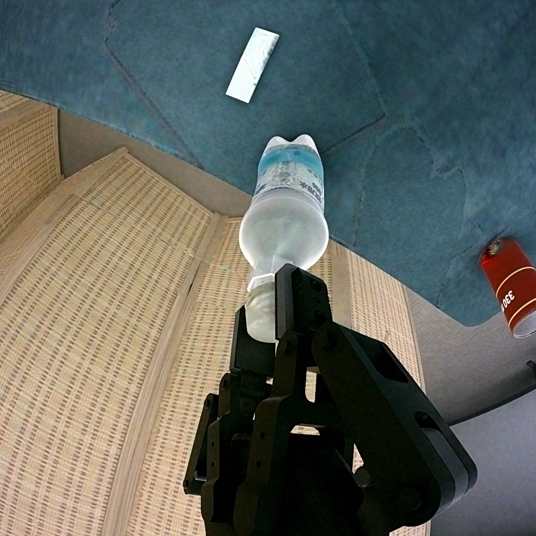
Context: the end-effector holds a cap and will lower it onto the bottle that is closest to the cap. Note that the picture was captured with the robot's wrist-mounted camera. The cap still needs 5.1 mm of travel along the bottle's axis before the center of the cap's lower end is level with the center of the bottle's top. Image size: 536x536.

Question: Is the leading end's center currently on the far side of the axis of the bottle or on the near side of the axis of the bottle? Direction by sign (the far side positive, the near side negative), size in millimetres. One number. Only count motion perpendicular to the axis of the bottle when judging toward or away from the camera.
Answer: 0.8
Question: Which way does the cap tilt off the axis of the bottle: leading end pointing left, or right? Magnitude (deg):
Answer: left, 13°
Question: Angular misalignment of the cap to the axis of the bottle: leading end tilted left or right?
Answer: left
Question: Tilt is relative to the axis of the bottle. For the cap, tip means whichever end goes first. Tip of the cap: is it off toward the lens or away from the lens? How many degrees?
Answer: Toward the lens, 4°
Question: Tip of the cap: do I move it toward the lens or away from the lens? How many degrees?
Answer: Away from the lens, 4°
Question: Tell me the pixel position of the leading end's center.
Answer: [275, 300]
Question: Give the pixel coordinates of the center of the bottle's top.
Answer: [272, 290]
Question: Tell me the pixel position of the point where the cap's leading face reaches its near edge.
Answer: [279, 281]
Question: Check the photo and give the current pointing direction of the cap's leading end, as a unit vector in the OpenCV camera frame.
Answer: [-0.10, -0.76, 0.64]
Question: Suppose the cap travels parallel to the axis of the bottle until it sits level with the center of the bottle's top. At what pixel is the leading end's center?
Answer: [276, 292]
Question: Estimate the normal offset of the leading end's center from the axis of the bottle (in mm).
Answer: 2.6 mm
